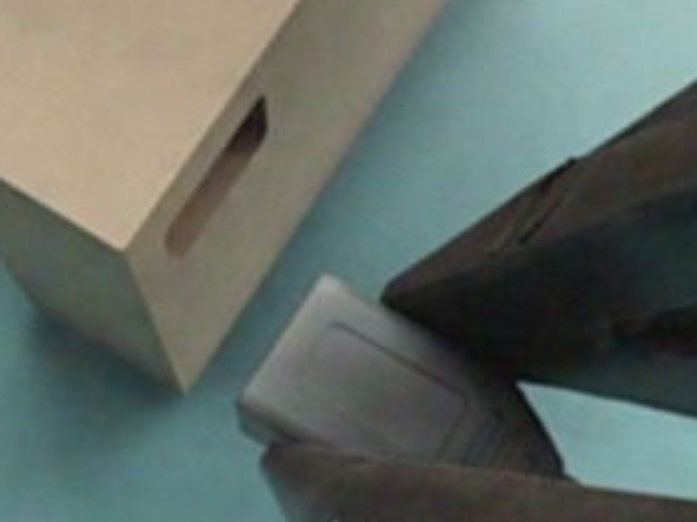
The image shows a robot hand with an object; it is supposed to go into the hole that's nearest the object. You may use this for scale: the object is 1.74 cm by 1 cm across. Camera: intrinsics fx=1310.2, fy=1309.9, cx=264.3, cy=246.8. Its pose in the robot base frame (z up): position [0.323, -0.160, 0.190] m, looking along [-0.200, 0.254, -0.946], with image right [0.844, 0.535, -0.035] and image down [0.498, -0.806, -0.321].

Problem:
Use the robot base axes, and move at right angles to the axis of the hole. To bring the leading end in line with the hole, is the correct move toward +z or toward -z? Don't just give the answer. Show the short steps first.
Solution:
Move toward the bottom of the picture ≈ -11.9 mm, along [0.00, -0.97, -0.24]
Move away from the viewer ≈ -0.1 mm, along [0.00, 0.24, -0.97]
z: -11.9 × -0.24 + -0.1 × -0.97 = 3.0 mm
=> +z
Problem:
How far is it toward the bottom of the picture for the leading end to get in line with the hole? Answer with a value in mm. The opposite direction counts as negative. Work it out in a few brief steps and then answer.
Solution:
Leading end at (277, 349), hole at (218, 183)
Gap along the axis ≈ 14.7 mm
Pushed straight in, it lands at (160, 279)
Its miss has a component of 111.7 px toward the bottom of the picture
Scale that way ≈ 9.38 px/mm
Offset = 111.7 / 9.38 = 11.9 mm
=> -11.9
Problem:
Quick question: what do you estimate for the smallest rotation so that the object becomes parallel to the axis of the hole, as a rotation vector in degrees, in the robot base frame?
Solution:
[0, 4, 0]
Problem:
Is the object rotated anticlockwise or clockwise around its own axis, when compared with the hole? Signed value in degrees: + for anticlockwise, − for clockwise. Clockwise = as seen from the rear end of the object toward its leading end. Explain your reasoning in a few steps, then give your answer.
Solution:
Across its leading end, its midline runs from (231, 416) to (321, 285)
Matched to the hole, that would run from (232, 419) to (320, 282)
So it's rolled about 7° clockwise
=> -7
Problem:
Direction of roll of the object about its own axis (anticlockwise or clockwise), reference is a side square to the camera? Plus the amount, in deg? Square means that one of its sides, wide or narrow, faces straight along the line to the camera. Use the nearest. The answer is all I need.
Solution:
18° clockwise
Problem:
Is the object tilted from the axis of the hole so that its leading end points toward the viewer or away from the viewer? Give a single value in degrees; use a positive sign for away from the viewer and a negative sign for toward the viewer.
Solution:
+4
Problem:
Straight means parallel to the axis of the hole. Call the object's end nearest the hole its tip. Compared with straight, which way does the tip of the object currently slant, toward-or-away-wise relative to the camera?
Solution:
Away from the camera
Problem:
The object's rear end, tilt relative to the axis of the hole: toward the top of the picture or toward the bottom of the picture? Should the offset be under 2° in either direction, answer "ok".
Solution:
ok
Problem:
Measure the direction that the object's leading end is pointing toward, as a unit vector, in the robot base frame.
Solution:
[-1.00, 0.00, -0.07]
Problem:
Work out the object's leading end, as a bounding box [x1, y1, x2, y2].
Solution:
[228, 265, 321, 432]
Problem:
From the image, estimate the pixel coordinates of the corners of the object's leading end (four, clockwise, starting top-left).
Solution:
(321, 265), (320, 304), (234, 432), (228, 399)
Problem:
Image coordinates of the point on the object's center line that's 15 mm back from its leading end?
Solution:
(402, 422)
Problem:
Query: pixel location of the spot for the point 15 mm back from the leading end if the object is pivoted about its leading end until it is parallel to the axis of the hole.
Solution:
(401, 425)
